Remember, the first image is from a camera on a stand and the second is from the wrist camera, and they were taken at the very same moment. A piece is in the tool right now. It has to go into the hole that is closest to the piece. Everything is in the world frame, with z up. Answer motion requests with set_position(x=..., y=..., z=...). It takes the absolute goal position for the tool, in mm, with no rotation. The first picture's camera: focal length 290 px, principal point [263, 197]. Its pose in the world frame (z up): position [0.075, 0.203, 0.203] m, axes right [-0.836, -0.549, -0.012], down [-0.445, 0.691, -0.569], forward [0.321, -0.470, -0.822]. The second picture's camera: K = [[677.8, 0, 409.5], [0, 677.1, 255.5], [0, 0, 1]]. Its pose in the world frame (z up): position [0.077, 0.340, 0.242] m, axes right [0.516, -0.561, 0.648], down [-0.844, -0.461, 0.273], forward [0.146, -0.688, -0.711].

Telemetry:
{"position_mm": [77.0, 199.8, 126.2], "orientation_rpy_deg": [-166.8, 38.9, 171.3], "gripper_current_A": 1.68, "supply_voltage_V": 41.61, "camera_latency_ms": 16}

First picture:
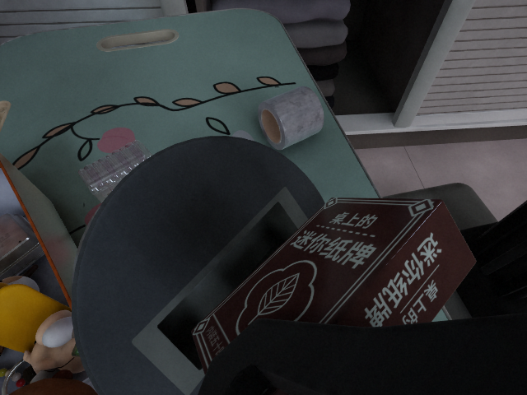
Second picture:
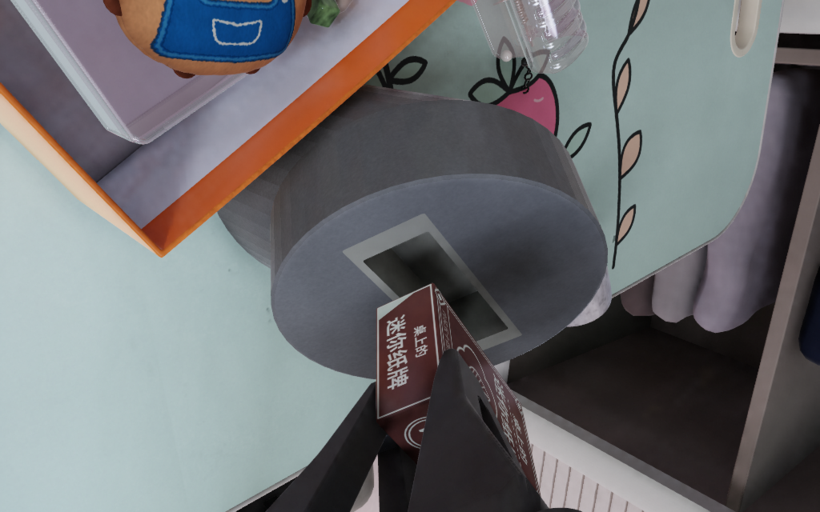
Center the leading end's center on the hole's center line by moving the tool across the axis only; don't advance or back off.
set_position(x=78.3, y=202.5, z=127.4)

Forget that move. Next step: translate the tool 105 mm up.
set_position(x=77.0, y=199.8, z=231.2)

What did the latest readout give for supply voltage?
41.61 V
